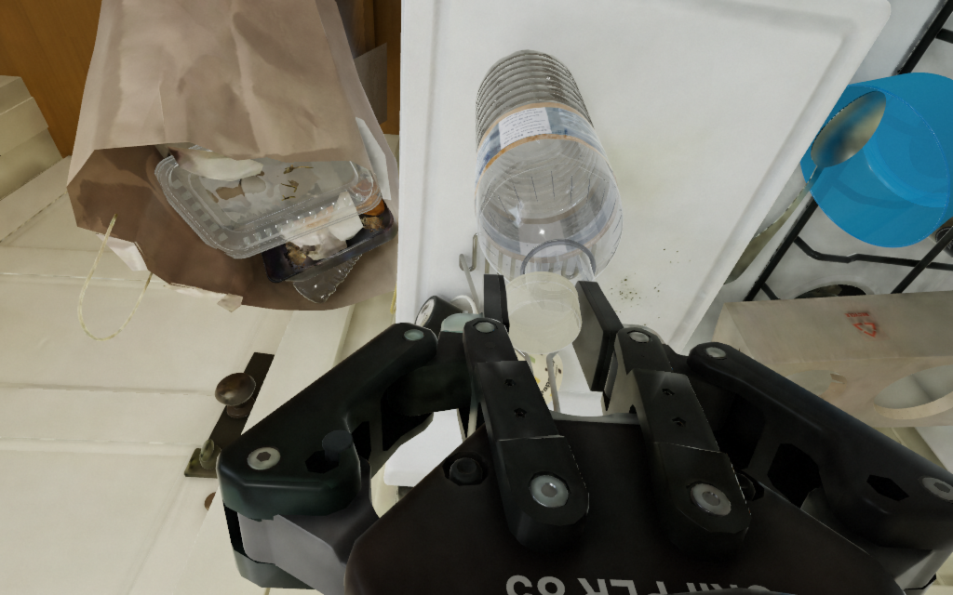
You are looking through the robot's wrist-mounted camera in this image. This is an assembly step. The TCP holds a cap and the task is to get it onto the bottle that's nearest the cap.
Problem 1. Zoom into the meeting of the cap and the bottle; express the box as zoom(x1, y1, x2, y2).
zoom(420, 150, 620, 350)
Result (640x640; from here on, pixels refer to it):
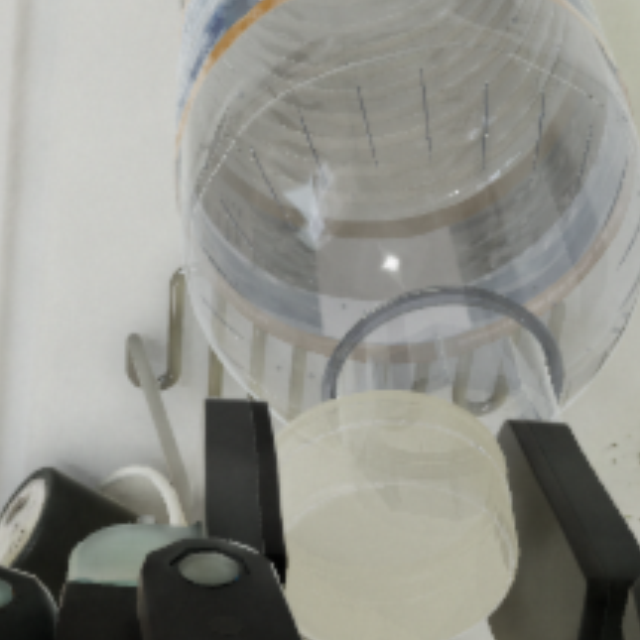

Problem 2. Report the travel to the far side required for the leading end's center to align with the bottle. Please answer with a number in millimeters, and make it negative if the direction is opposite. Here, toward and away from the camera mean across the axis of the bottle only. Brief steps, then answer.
Leading end at (378,487), bottle at (453,451)
Gap along the axis ≈ 6.9 mm
Pushed straight on, it lands at (373,446)
Its miss has a component of 17.2 px to the near side
Scale that way ≈ 6.63 px/mm
Offset = 17.2 / 6.63 = 2.6 mm
Answer: 2.6

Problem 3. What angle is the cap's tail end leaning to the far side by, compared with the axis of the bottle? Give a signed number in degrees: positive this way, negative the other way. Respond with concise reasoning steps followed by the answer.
Leading end at (378,487)
10 mm back along its center line: (386,552)
If it were straight, that would be at (387,552)
The difference has a component of 0.0 px to the near side
At about 6.76 px/mm, that's 0.0 / 6.76 = 0.0 mm
Its tail end leans asin(0.0 / 10) = 0° that way
Answer: 0

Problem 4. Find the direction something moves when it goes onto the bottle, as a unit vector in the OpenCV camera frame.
[0.01, -0.67, 0.74]

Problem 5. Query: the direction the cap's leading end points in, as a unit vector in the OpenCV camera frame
[0.01, -0.67, 0.74]

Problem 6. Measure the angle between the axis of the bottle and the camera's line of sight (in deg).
42 deg

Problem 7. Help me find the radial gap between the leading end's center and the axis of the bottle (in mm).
9.1 mm
